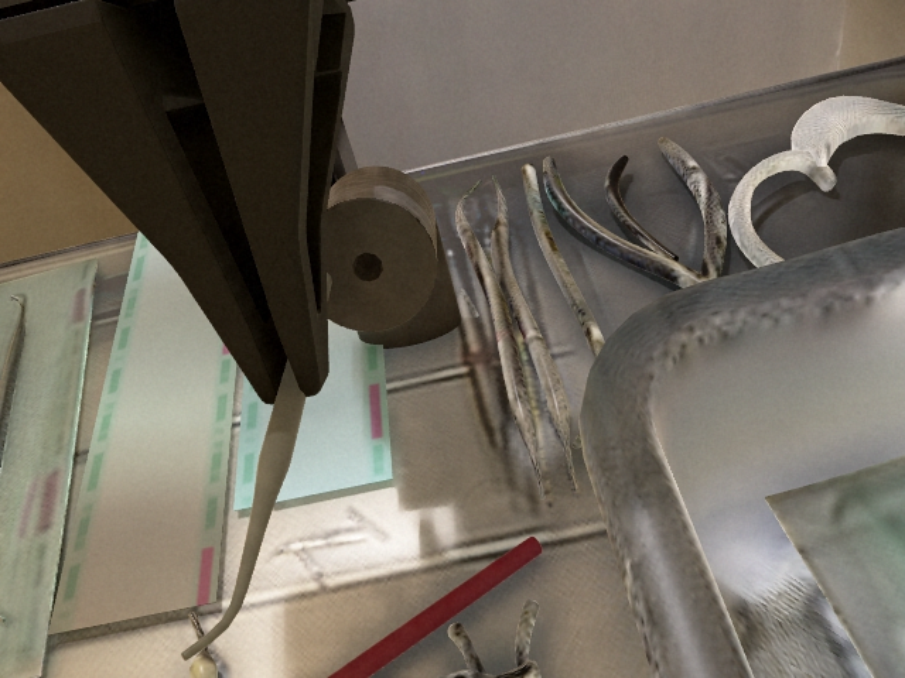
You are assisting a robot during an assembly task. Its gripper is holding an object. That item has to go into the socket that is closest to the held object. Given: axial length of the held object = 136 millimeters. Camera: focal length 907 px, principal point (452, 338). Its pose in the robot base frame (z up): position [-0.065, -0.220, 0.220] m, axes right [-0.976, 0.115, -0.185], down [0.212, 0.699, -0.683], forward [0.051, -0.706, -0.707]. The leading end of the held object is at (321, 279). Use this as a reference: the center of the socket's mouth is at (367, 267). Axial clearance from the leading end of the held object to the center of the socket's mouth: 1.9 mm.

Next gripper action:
Tilt the object's back end 2° left and 3° toward the camera, pivoting on its leading end. Move the object 10 mm right and 6 mm toward the camera. Then slide it straight in.
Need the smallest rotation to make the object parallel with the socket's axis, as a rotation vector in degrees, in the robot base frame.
[3, 0, 0]
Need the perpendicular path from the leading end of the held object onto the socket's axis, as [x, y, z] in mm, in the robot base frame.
[-12.1, 0.0, 0.1]
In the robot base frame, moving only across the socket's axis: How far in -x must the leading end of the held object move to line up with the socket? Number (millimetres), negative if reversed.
12
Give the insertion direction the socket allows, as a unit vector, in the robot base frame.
[0.00, -0.91, -0.42]
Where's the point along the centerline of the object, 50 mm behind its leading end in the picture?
(300, 359)
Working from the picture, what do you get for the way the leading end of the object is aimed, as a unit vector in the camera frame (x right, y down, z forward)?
[-0.04, -0.40, 0.92]
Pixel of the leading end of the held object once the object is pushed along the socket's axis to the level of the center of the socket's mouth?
(322, 277)
